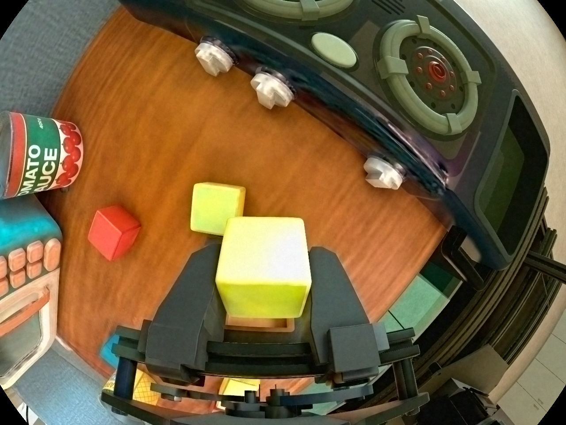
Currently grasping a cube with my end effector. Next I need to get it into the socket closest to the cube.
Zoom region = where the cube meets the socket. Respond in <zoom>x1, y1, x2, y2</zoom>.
<zoom>180, 230, 350, 400</zoom>
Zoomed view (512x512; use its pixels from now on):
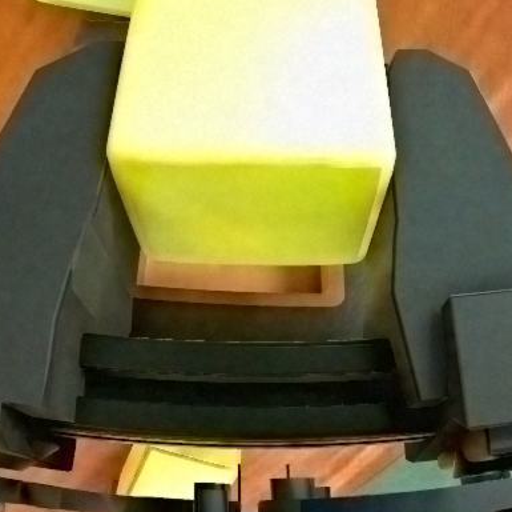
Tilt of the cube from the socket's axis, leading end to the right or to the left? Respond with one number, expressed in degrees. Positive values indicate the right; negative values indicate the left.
1
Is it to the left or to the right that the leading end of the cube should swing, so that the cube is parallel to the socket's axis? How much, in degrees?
1° left
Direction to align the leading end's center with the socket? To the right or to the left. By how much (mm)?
4.4 mm left
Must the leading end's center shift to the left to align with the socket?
yes
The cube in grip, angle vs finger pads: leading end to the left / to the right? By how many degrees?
1° right
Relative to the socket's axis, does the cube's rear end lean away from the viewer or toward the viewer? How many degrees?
5° toward
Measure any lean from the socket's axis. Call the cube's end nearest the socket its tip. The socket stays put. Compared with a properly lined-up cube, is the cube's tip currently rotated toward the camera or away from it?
The tip is rotated 5° away from the camera.
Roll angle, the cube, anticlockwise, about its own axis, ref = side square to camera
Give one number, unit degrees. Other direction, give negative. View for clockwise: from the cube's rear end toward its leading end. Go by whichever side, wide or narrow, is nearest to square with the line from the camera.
-3
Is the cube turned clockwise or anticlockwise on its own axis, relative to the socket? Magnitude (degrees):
1° anticlockwise
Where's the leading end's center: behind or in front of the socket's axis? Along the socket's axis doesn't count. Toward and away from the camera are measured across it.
in front
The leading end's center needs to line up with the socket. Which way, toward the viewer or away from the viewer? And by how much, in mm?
6.2 mm away
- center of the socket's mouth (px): (229, 205)
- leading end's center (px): (255, 174)
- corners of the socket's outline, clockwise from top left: (147, 127), (324, 133), (329, 293), (120, 283)
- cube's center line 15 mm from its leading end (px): (253, 117)
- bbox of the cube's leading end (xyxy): [144, 91, 365, 267]
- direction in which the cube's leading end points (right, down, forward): [-0.04, 0.75, 0.67]
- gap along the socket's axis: 18.1 mm
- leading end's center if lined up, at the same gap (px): (224, 142)
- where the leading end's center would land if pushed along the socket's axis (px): (257, 235)
